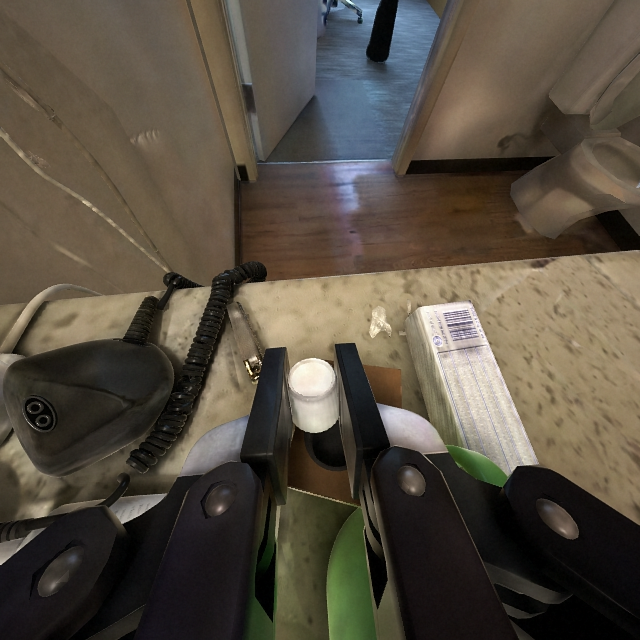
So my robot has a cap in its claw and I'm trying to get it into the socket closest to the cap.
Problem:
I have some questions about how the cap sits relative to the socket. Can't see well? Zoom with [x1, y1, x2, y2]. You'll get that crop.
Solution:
[260, 360, 410, 510]
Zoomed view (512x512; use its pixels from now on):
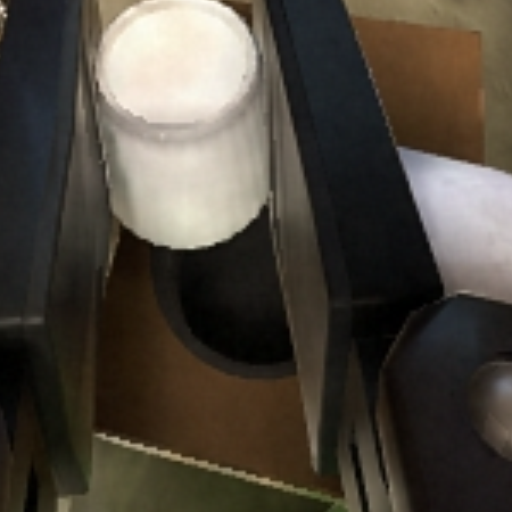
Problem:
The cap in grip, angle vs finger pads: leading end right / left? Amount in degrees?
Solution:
right, 1 deg
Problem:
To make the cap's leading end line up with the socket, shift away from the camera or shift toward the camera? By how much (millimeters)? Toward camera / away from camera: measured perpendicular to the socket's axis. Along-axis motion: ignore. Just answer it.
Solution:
toward, 9.2 mm
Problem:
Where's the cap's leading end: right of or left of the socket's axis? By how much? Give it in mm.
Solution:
left, 4.0 mm
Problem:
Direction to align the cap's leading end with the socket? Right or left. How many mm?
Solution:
right, 4.0 mm
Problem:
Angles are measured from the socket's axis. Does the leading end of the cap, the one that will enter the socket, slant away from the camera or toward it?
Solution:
toward
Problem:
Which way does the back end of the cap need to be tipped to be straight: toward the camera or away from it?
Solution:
The back end needs to be tipped toward the camera.
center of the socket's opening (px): (257, 252)
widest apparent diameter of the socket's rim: 208 px
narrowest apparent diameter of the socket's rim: 193 px
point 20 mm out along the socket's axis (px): (240, 188)
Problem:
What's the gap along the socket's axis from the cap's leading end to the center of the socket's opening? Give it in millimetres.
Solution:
Unclear when looking along the axis: about 0 to 9 mm. A side view would help.
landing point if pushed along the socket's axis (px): (194, 182)
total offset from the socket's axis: 10.0 mm
